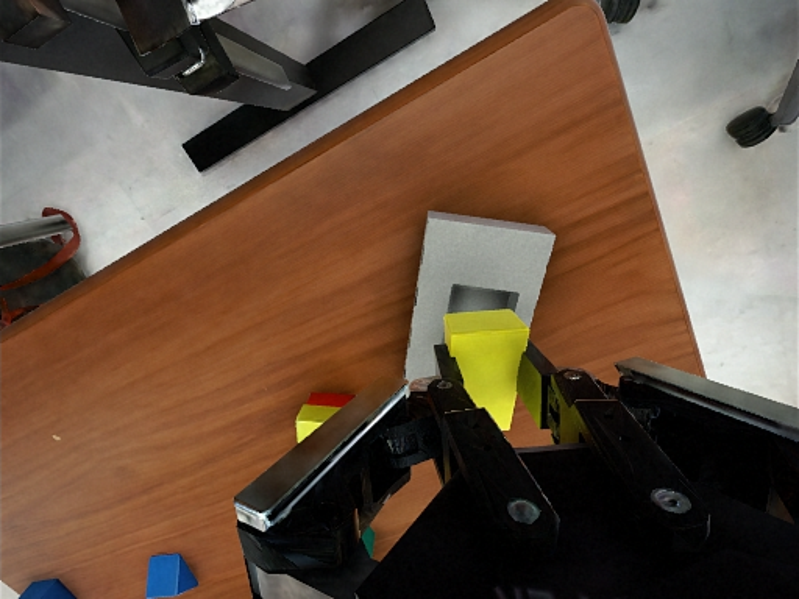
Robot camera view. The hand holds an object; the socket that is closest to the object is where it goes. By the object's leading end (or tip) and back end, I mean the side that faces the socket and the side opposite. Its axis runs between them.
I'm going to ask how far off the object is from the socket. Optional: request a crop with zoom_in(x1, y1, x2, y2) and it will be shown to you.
zoom_in(360, 240, 630, 510)
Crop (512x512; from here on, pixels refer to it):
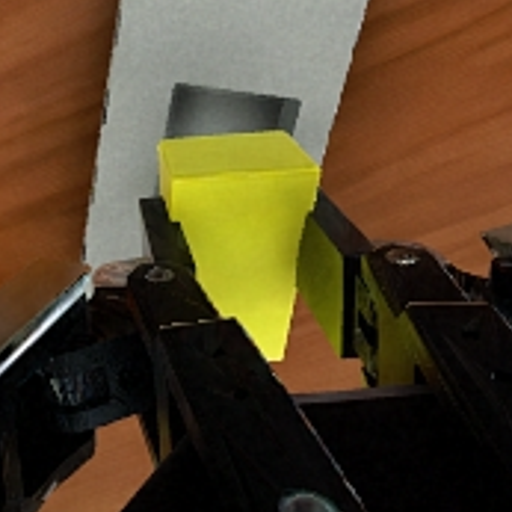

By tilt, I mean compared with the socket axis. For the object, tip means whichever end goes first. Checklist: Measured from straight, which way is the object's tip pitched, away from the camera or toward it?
The tip is pitched 6° away from the camera.

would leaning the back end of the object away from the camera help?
yes
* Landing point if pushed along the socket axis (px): [212, 198]

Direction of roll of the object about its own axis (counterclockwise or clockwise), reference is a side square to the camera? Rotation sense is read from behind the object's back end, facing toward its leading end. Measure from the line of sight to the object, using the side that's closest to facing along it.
Clockwise

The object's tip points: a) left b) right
a

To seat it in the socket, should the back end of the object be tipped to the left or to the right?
left
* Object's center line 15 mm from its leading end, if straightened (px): [231, 288]
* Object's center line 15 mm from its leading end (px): [236, 280]
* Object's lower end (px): [223, 250]
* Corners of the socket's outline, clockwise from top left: [174, 82], [302, 99], [249, 299], [136, 282]

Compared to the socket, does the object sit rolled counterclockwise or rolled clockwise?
Counterclockwise

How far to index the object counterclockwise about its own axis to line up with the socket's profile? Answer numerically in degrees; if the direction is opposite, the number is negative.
-11
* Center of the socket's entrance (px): [214, 197]
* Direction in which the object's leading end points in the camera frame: [0.00, -0.26, 0.96]
